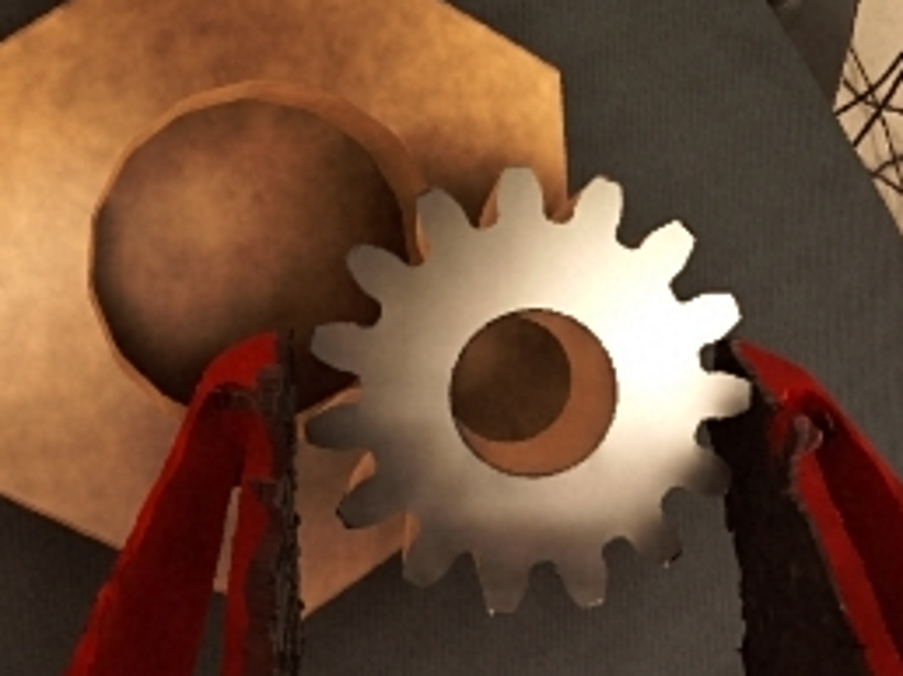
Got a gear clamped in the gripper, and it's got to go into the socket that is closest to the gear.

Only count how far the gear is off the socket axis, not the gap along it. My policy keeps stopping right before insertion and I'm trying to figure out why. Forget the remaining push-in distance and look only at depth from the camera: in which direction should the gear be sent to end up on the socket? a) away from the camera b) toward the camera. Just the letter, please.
b

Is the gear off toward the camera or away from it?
away

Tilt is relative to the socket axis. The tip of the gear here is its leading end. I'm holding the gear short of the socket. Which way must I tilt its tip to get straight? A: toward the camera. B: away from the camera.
A

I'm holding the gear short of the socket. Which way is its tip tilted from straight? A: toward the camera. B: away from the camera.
B

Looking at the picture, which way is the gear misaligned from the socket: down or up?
Down
